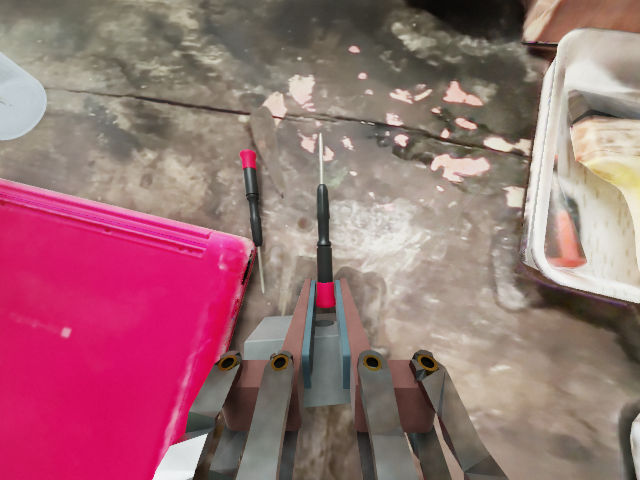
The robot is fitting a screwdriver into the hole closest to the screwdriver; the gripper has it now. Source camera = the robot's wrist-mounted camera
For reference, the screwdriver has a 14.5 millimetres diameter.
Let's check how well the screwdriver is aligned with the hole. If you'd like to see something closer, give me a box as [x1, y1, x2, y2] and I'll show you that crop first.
[250, 210, 400, 360]
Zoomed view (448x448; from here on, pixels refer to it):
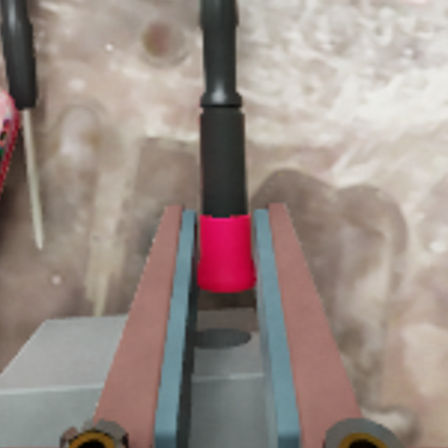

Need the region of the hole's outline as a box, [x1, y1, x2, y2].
[183, 328, 251, 349]

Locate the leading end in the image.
[227, 283]

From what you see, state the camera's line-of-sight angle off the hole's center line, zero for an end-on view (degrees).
74.2

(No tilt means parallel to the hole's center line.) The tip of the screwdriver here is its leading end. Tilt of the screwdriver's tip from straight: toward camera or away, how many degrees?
Away, 4.2°

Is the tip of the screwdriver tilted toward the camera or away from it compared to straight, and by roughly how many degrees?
Away from the camera, 4.2°

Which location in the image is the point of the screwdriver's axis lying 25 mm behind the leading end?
[223, 174]

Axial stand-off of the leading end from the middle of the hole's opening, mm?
11.8 mm

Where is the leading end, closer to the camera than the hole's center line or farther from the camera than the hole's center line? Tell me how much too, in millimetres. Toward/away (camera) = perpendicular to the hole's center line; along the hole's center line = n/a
Unclear from this view: probably between 1.0 mm closer and 9.0 mm farther. A closer look or another angle would help.

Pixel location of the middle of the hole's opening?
[217, 338]

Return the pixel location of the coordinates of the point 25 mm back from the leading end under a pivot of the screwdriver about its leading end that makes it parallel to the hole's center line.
[222, 174]

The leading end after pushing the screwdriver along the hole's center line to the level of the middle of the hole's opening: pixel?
[229, 337]

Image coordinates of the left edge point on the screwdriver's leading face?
[195, 284]

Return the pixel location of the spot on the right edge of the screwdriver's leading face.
[258, 282]
